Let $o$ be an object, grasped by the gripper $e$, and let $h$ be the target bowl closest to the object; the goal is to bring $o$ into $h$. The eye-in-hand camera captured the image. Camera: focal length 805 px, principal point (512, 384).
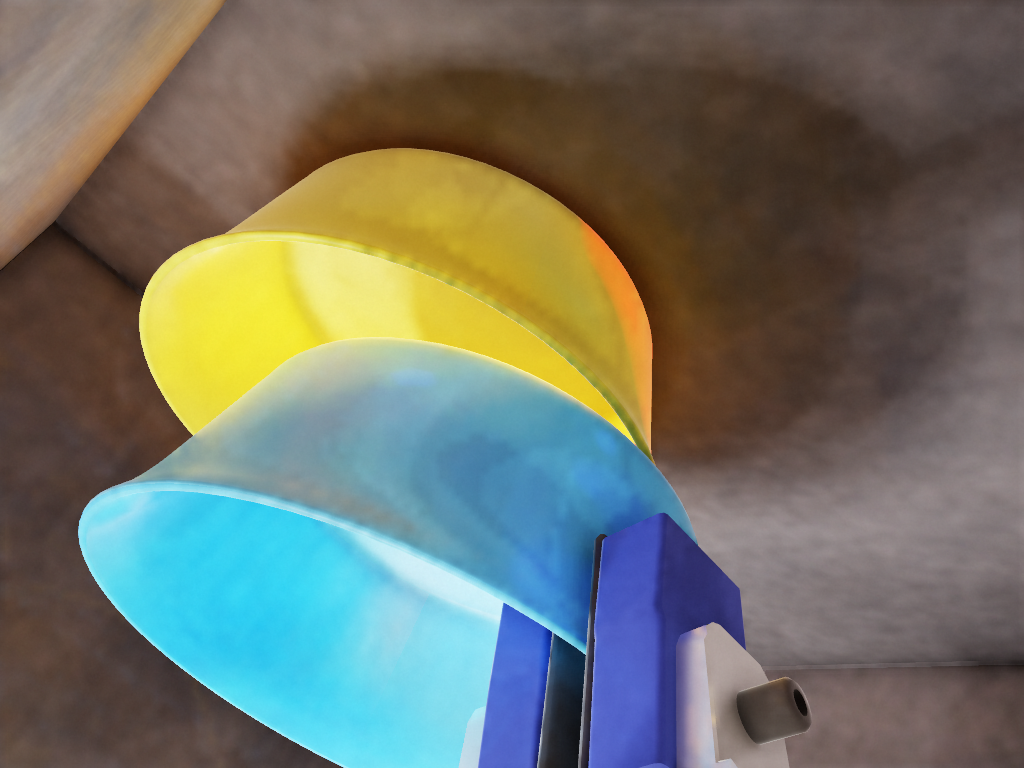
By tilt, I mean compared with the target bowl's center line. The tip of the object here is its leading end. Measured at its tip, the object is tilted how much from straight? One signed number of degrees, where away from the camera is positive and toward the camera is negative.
+2°
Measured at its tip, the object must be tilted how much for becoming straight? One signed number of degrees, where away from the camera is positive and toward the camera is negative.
-2°
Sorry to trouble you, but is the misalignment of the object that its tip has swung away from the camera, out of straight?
Yes
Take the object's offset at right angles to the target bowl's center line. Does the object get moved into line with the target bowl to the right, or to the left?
left
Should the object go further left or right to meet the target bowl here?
left
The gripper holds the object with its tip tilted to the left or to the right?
The tip is tilted to the right.
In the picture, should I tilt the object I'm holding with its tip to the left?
Yes
